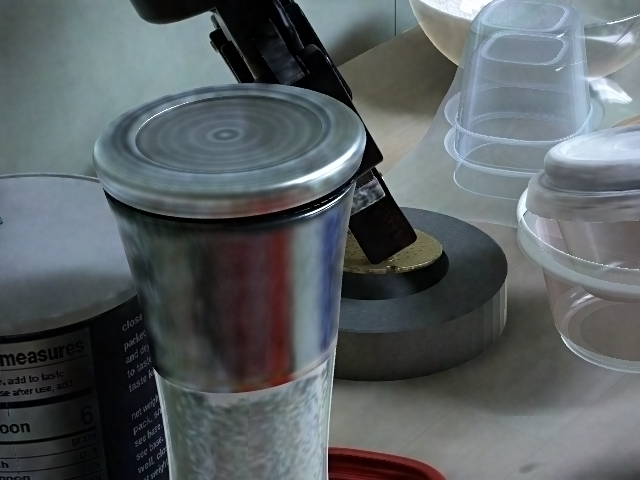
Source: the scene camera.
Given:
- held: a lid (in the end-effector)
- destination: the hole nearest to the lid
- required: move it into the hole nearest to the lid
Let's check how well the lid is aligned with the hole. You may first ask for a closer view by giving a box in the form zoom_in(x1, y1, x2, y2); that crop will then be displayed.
zoom_in(200, 140, 480, 420)
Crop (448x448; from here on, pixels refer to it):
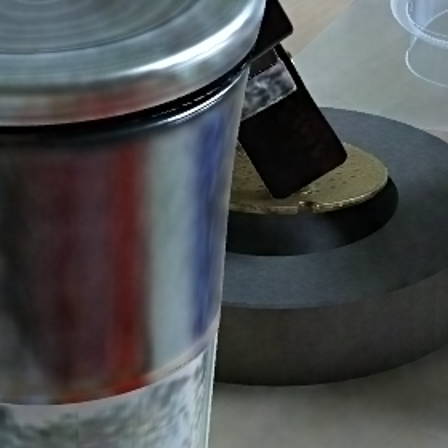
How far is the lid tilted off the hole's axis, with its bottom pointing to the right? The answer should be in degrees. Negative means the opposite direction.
-4
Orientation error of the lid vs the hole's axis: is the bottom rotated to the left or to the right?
Left
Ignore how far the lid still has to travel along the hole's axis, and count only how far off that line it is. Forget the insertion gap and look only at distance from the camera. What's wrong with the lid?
Too far from the camera.
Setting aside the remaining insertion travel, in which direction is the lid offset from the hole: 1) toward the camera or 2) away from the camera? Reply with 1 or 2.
2
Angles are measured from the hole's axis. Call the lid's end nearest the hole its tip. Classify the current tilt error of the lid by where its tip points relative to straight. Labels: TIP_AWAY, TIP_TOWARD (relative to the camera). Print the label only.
TIP_TOWARD
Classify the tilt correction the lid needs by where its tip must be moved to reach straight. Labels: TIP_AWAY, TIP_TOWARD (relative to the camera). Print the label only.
TIP_AWAY
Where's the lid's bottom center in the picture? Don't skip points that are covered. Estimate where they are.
[272, 177]
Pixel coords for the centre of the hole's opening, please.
[281, 198]
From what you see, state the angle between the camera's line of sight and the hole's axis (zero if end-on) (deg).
61°
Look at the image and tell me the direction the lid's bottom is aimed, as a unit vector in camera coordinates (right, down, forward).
[-0.04, 0.94, 0.33]
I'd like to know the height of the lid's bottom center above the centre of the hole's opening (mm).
5.6 mm
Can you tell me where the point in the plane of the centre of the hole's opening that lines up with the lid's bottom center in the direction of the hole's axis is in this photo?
[272, 196]
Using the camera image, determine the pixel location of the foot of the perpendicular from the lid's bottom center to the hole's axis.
[280, 179]
